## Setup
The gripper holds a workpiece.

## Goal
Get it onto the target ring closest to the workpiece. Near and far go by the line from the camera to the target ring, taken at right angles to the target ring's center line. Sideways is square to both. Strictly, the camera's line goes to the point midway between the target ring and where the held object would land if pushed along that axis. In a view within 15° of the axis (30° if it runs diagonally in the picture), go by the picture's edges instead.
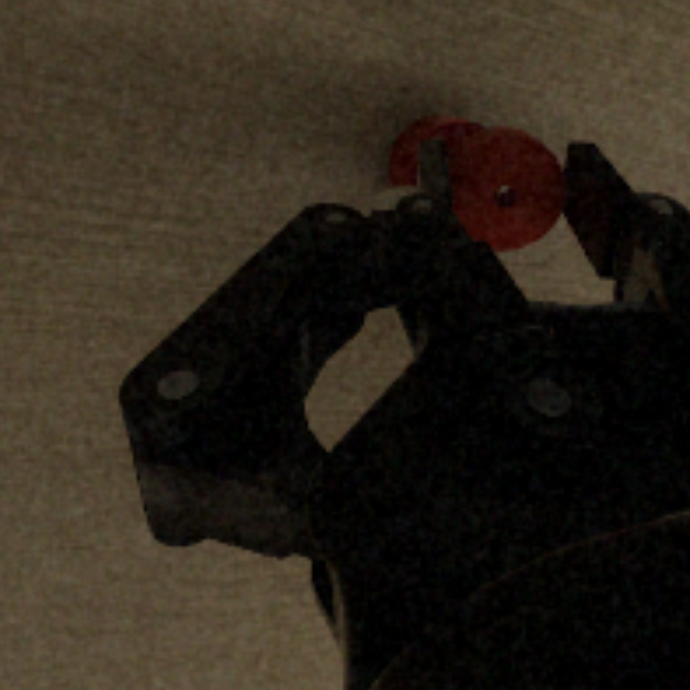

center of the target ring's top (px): [459, 175]
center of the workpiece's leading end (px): [498, 183]
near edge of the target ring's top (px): [413, 156]
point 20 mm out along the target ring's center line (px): [493, 190]
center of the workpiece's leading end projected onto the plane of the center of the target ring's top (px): [467, 170]
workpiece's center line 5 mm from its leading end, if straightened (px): [508, 187]
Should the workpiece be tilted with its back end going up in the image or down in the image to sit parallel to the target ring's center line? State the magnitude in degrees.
up, 17°
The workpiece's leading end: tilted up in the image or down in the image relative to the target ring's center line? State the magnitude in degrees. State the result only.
up, 17°
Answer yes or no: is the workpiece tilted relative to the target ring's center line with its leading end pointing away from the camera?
yes
